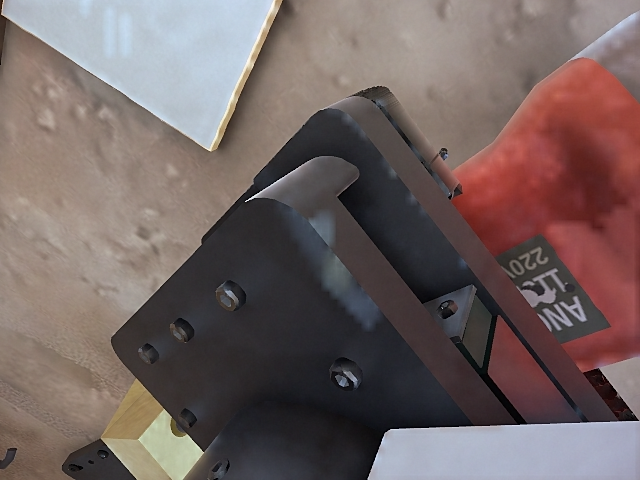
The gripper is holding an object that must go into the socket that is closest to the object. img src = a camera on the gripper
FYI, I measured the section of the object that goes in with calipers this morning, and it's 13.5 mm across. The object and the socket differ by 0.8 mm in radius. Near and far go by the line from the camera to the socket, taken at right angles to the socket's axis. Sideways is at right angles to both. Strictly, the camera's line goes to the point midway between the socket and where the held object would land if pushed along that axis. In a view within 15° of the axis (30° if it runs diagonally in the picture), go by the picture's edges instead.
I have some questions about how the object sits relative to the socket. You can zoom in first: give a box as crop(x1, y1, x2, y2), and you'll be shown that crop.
crop(130, 380, 230, 480)
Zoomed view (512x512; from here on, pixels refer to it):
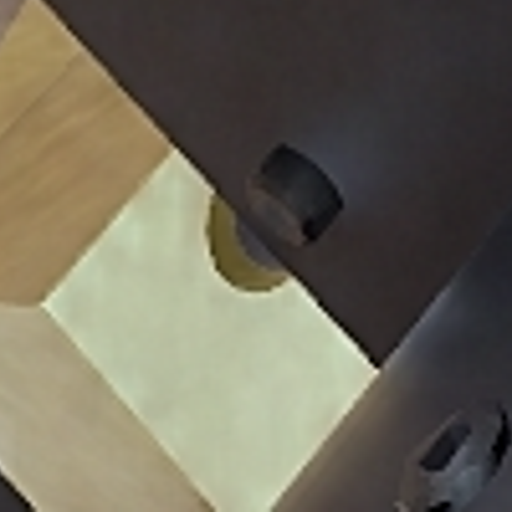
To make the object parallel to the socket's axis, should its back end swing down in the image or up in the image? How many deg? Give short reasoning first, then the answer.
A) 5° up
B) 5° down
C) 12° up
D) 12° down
Leading end at [281, 215]
10 mm back along its center line: [325, 193]
If it were straight, that would be at [339, 215]
The difference has a component of 22.3 px up in the image
At about 10.39 px/mm, that's 22.3 / 10.39 = 2.1 mm
Its back end leans asin(2.1 / 10) = 12° that way, so its leading end points down in the image
=> D
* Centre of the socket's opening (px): [267, 215]
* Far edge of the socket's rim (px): [325, 215]
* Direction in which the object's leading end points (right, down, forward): [-0.67, 0.50, 0.55]
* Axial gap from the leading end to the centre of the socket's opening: 1.9 mm
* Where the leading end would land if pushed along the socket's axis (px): [270, 215]
